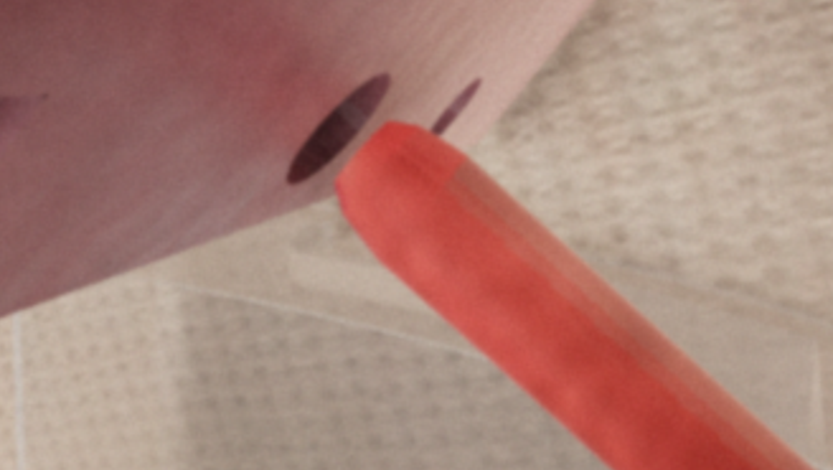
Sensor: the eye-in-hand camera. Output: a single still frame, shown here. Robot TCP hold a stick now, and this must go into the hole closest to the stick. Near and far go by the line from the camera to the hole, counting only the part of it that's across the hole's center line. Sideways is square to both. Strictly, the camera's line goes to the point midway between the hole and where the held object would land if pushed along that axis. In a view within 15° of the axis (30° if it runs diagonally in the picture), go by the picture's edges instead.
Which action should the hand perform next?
Swing the stick's tail end 7 deg closer to the camera, pivoting on its leading end. Shift the stick 4 mm closer to the camera. Then slide it straight in.
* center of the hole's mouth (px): (340, 128)
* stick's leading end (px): (362, 150)
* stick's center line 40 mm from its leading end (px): (635, 405)
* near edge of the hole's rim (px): (326, 116)
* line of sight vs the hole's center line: 76 deg
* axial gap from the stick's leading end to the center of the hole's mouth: 3 mm
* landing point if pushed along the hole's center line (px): (345, 134)
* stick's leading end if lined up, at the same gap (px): (358, 145)
